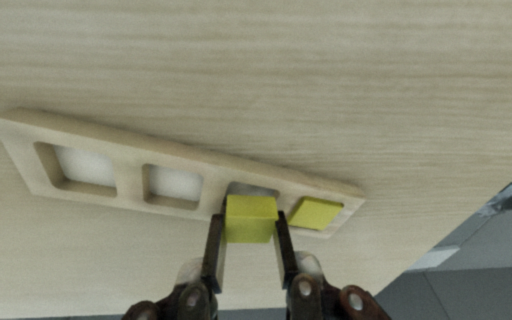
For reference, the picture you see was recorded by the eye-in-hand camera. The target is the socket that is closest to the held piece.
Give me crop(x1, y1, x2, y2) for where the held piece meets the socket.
crop(200, 160, 300, 260)
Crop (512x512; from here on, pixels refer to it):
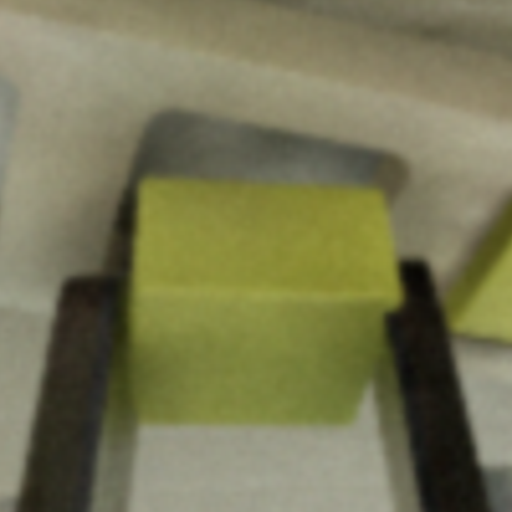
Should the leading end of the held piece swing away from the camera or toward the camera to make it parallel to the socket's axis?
Away
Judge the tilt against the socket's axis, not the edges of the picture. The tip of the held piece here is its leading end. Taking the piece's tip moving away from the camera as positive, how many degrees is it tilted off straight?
-3°
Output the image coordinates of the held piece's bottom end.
(250, 252)
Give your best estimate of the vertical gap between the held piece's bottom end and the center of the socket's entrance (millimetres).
3.2 mm
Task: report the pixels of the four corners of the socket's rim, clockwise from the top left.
(151, 103), (420, 158), (328, 320), (95, 283)
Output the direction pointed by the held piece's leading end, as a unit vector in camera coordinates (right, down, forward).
[-0.06, -0.63, 0.78]
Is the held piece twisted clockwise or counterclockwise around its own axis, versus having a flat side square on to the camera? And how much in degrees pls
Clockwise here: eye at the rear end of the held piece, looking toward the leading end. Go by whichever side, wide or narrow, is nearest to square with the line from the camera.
Clockwise, 8°
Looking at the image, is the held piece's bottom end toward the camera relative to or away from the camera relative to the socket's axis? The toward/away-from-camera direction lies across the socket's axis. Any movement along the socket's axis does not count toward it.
Away
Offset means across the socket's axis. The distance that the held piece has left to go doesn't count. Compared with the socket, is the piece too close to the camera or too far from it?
Too far
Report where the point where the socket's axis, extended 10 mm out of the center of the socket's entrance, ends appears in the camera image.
(250, 285)
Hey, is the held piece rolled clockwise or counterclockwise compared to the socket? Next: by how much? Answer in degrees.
Counterclockwise, 10°
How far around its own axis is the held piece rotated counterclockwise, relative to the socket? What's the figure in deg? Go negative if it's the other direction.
10
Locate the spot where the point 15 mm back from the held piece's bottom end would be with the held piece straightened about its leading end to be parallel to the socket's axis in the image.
(251, 352)
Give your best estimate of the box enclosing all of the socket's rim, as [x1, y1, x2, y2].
[95, 103, 420, 320]
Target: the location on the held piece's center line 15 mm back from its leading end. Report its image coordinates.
(254, 355)
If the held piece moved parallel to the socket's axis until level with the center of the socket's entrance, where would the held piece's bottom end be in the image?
(250, 233)
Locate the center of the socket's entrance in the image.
(249, 224)
